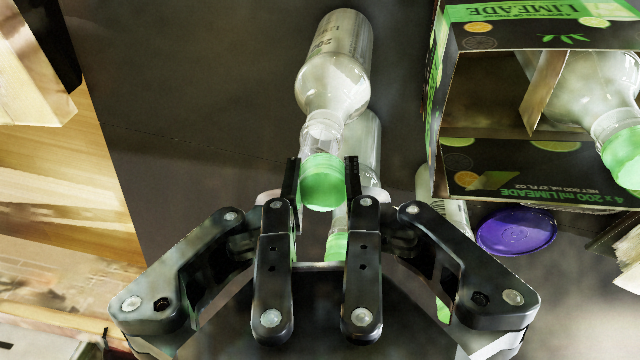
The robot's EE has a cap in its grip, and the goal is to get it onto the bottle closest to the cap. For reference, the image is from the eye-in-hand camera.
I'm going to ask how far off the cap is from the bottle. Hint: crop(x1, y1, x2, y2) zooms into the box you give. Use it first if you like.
crop(260, 120, 360, 220)
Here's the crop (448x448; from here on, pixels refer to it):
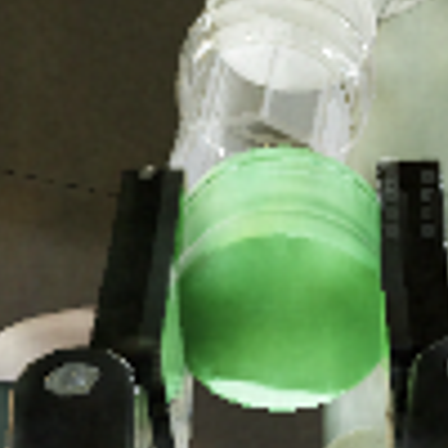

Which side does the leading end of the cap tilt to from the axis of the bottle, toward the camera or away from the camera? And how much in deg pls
Away, 9°

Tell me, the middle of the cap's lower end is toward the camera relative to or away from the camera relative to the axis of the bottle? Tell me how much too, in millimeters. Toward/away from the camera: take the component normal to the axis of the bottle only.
Away, 4.7 mm

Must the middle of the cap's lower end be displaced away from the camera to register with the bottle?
No

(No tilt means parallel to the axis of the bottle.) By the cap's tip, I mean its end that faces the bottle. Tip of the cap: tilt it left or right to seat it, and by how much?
Right by 6°

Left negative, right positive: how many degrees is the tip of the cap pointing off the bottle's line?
-6°

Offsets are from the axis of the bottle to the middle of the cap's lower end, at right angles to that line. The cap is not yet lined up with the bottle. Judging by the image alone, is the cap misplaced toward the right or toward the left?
Toward the right

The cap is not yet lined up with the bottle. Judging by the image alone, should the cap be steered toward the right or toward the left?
Toward the left

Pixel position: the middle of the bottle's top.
(254, 178)

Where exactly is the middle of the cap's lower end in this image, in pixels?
(282, 234)

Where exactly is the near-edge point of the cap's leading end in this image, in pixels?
(299, 146)

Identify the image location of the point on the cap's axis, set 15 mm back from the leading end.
(281, 313)

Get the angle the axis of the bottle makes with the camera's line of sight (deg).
42°

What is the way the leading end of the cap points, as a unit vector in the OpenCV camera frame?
[0.01, -0.60, 0.80]

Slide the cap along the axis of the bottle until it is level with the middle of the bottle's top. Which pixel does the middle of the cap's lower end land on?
(286, 214)
